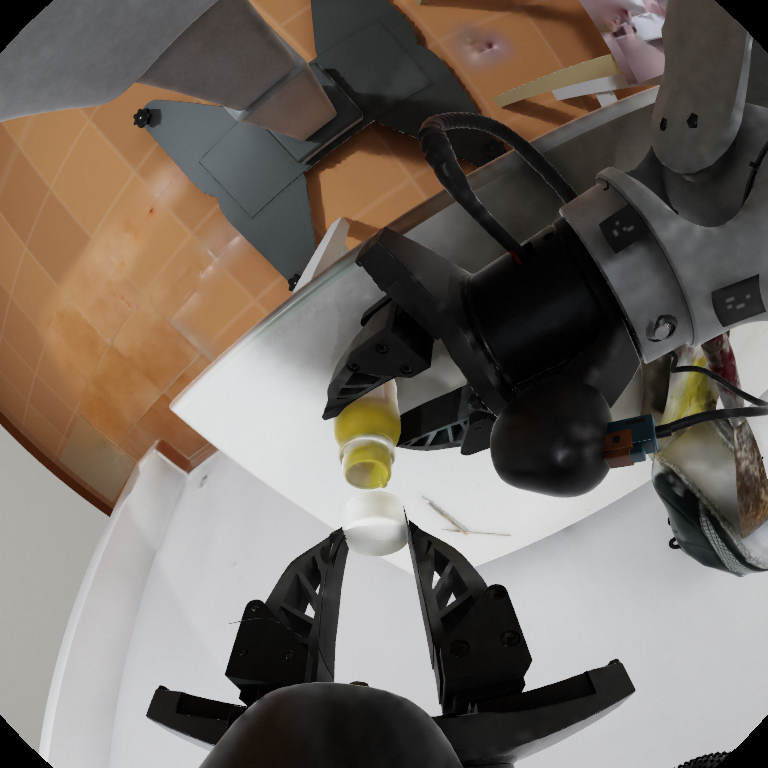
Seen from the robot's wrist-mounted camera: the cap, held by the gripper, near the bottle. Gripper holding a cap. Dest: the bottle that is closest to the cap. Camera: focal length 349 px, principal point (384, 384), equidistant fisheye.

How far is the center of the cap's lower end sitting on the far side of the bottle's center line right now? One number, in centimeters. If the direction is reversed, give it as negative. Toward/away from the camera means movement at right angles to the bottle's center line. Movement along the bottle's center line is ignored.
0.0

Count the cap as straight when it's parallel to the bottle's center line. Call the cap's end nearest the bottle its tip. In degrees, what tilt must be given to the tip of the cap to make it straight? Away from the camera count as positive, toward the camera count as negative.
-7.1°

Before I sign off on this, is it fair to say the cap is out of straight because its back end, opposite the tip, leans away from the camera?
No

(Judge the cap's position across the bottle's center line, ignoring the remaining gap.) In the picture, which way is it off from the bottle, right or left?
right

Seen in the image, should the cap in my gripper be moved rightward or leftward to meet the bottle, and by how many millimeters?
Leftward, 3 mm

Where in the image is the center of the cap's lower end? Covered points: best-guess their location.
(375, 512)

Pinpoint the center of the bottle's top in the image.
(368, 477)

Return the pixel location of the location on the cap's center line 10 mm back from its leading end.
(375, 528)

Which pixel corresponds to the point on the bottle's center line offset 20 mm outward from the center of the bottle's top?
(369, 507)

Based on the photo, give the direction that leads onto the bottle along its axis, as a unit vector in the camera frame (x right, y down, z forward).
[-0.04, -0.58, 0.81]

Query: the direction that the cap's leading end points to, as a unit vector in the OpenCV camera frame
[-0.04, -0.48, 0.88]

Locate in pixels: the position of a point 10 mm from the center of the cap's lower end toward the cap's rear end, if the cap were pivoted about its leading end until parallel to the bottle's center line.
(375, 529)

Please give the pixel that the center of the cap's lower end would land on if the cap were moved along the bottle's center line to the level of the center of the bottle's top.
(374, 476)
